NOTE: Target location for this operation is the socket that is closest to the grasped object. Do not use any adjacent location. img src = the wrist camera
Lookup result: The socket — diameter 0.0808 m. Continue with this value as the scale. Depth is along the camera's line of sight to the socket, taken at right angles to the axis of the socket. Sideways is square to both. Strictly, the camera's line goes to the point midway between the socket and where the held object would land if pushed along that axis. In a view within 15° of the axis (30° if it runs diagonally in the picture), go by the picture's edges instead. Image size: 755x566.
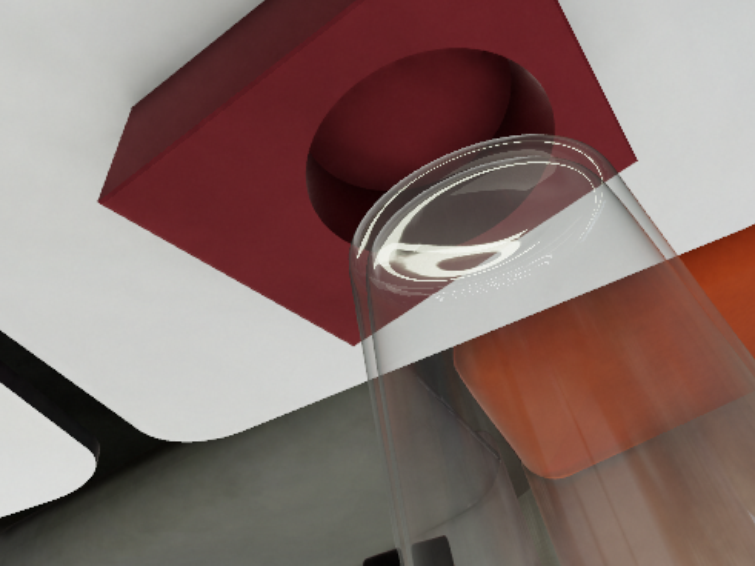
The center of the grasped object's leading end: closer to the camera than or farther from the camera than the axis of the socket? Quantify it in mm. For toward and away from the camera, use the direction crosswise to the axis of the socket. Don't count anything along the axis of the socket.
farther, 6.4 mm

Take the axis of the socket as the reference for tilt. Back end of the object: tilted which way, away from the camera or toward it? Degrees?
Away from the camera, 10°

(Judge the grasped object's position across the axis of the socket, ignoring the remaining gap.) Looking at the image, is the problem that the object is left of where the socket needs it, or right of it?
It's right of it.

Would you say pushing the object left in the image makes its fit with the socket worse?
No

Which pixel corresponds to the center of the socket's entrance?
(436, 165)

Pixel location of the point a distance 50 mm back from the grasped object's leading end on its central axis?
(559, 411)

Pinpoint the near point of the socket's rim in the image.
(386, 64)

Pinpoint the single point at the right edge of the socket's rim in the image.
(552, 109)

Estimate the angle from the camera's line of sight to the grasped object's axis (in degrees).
60 degrees

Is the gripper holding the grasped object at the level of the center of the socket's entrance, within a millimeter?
no

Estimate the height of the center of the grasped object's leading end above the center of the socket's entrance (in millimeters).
23.2 mm

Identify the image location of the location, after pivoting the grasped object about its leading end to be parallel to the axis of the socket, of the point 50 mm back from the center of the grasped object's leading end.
(566, 394)

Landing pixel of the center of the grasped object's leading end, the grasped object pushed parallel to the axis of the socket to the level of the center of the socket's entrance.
(454, 172)
